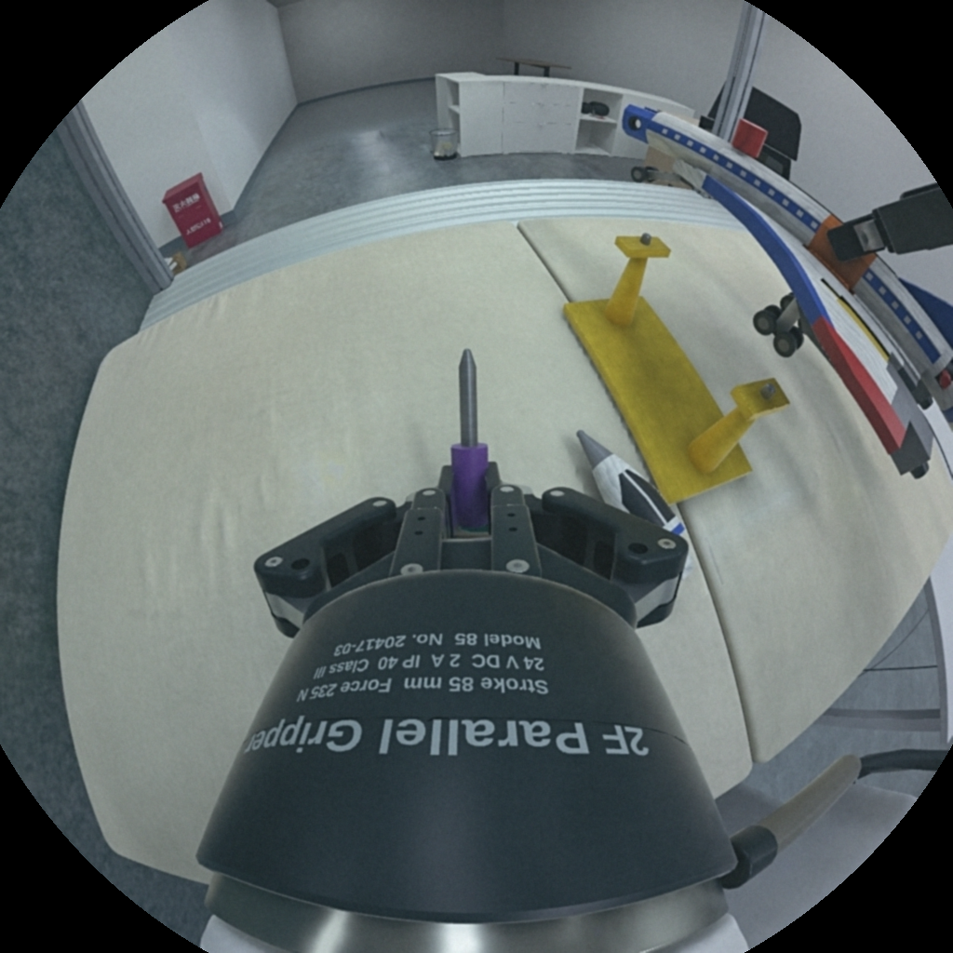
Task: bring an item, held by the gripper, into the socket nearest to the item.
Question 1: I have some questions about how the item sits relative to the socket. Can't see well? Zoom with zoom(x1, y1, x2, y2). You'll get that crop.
zoom(370, 410, 550, 590)
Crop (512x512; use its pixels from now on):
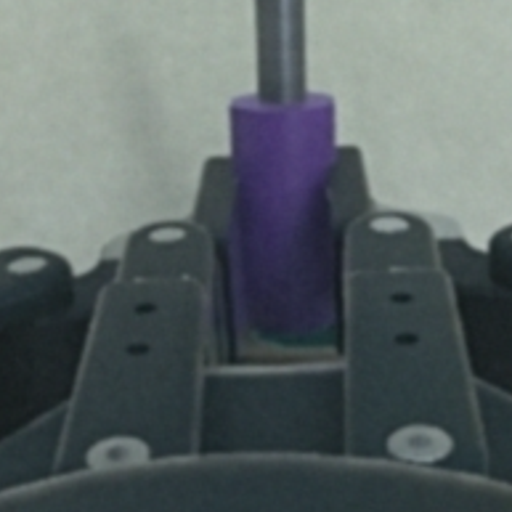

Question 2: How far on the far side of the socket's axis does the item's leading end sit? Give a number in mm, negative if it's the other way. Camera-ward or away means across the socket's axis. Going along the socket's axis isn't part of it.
0.1

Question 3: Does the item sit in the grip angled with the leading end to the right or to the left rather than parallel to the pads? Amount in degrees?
Left, 1 deg

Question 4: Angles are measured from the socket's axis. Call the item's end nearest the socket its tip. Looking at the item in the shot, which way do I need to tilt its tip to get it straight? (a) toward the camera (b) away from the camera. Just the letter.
a

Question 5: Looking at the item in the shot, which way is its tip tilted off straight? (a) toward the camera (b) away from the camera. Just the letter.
b
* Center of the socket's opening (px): (310, 333)
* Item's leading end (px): (288, 315)
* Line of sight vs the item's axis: 67 deg
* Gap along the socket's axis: 3.2 mm
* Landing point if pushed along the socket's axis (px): (288, 333)
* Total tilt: 10 deg
